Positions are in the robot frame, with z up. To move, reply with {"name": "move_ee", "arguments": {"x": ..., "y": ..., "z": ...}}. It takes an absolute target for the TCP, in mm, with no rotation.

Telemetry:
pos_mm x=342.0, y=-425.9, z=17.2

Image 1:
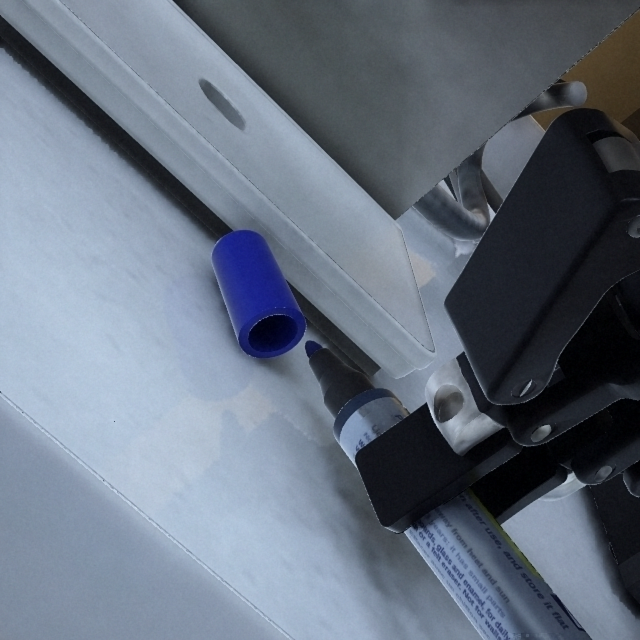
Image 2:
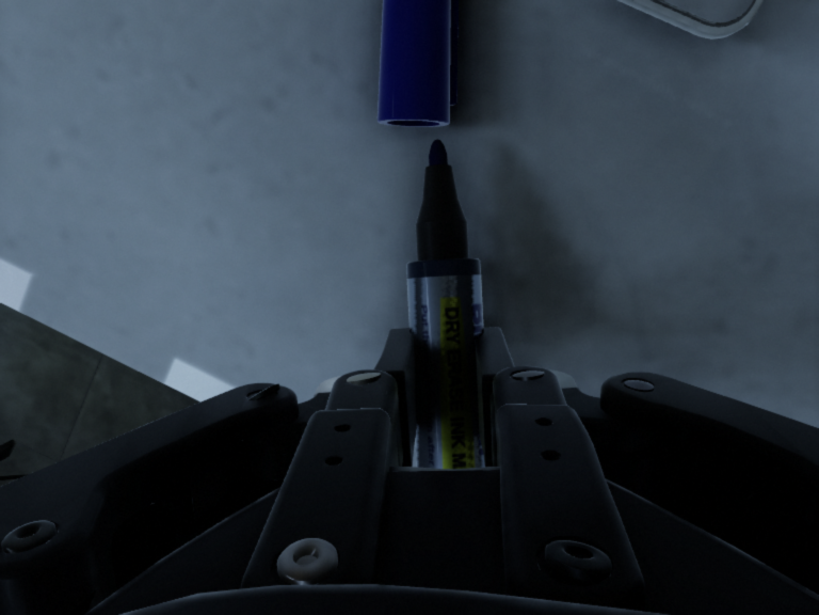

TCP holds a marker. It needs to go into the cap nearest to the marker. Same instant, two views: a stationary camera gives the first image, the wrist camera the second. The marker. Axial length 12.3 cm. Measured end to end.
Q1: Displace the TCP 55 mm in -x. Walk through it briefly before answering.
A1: Now at x=342.0, y=-425.9, z=17.2
Move by x=-55.0, y=0.0, z=0.0
x: 342.0 - 55.0 = 287.0
y: -425.9 + 0.0 = -425.9
z: 17.2 + 0.0 = 17.2
Answer: {"name": "move_ee", "arguments": {"x": 287.0, "y": -425.9, "z": 17.2}}
